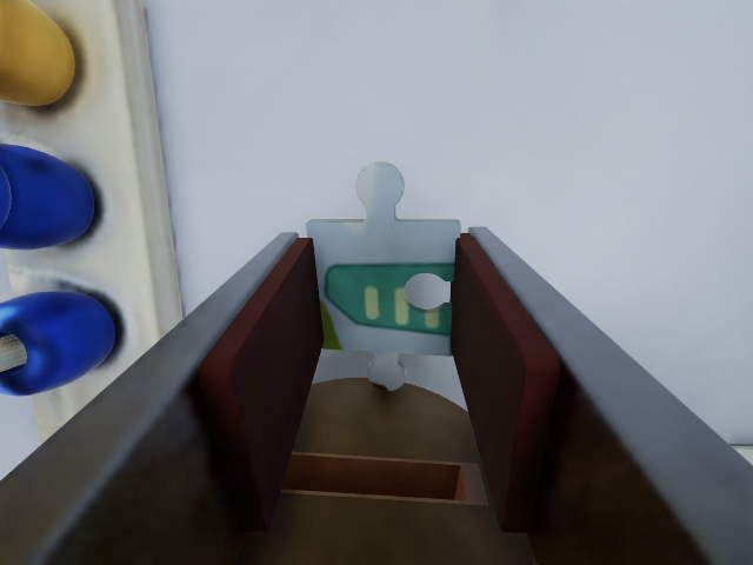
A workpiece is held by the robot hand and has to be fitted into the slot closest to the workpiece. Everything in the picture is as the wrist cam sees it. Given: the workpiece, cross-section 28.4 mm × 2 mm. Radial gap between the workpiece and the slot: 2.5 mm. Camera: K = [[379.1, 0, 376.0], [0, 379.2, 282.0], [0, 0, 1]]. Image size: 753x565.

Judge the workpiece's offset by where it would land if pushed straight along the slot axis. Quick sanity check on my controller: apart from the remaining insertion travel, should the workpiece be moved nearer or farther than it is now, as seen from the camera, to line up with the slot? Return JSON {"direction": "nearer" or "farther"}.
{"direction": "nearer"}
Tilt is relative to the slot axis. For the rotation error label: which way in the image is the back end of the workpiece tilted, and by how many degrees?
Left, 5°
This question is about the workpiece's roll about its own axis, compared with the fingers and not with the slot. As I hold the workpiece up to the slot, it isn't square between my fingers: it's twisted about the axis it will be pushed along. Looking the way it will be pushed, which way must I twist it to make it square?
Counterclockwise
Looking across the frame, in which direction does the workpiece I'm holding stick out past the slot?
To the right.
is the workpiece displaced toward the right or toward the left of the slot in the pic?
toward the right
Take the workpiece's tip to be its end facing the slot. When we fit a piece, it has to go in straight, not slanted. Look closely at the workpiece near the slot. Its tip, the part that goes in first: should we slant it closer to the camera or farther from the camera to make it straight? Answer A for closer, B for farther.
A
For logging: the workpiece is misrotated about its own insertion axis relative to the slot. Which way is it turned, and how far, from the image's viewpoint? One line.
clockwise 7 degrees
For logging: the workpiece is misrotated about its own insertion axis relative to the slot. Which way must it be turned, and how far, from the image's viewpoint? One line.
counterclockwise 7 degrees
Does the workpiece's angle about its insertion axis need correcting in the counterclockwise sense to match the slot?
Yes.
